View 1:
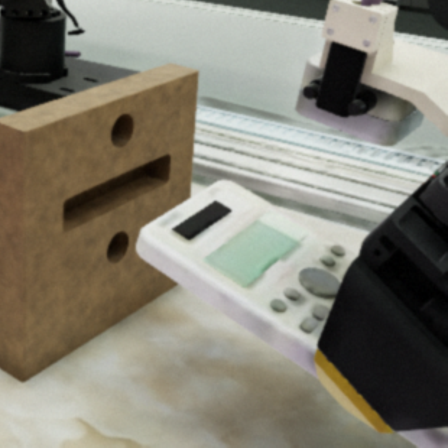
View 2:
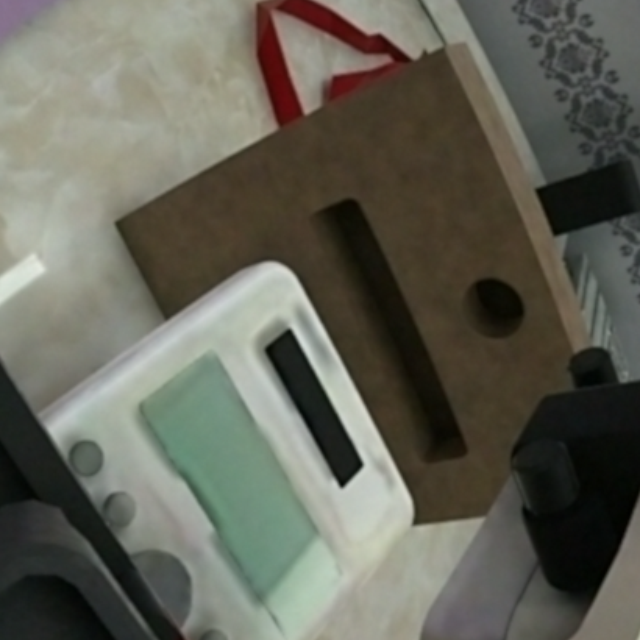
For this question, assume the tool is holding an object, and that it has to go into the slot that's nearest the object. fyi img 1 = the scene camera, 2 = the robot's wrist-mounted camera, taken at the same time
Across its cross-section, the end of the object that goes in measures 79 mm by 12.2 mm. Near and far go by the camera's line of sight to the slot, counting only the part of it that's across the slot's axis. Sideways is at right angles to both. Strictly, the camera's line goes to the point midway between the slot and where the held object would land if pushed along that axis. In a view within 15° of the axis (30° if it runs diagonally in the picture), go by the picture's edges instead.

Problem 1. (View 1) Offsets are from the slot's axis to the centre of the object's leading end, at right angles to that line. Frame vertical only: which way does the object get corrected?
Toward the bottom
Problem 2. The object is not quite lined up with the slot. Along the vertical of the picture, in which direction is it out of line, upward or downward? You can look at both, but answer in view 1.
Upward
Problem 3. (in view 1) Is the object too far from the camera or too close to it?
Too close to the camera, by 1.6 mm.
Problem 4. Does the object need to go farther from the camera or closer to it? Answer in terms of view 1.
Farther from the camera, by 1.6 mm.
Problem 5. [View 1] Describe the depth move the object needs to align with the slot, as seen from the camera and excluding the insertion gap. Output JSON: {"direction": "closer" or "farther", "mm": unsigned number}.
{"direction": "farther", "mm": 1.6}
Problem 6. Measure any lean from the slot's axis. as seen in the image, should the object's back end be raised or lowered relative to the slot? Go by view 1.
it should be raised.
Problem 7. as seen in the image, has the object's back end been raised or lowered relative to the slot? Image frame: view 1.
it's been lowered.
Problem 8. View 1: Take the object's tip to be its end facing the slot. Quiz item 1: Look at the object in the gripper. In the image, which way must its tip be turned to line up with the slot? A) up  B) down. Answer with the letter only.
B
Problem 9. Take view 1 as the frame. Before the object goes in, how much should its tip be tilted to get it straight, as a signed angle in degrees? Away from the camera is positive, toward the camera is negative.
+10°
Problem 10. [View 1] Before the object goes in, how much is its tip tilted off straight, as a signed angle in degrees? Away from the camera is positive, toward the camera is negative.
-10°
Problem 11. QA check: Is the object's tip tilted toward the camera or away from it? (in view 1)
The tip is tilted 10° toward the camera.
